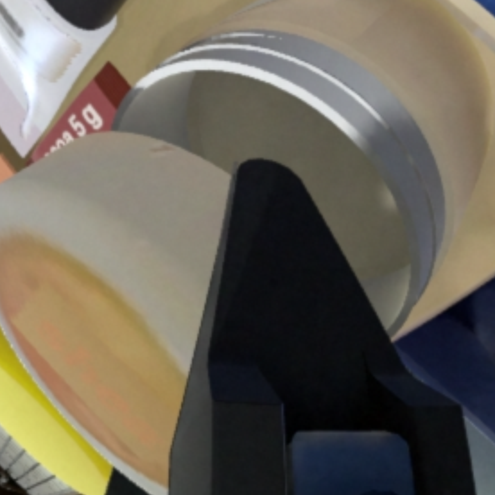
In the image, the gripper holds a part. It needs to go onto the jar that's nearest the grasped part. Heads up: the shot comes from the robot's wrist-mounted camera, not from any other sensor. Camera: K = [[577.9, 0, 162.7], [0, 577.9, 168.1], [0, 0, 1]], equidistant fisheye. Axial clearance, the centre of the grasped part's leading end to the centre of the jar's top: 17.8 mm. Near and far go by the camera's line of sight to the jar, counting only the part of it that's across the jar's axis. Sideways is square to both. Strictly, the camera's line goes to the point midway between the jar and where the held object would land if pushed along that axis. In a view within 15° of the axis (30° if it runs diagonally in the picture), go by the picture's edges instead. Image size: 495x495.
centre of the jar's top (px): (245,231)
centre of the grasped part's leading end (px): (184,327)
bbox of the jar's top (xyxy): [108, 61, 419, 362]
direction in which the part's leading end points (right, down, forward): [0.65, -0.46, 0.61]
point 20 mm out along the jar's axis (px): (174,306)
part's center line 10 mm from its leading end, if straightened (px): (145,369)

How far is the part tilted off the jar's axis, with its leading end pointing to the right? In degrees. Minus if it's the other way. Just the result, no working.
3

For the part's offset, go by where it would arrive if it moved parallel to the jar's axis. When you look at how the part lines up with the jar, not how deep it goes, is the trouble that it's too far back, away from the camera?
Yes

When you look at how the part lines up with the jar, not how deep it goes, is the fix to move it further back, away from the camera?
No

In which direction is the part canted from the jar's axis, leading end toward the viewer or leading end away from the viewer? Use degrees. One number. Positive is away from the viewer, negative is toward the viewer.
1
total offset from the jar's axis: 7.4 mm
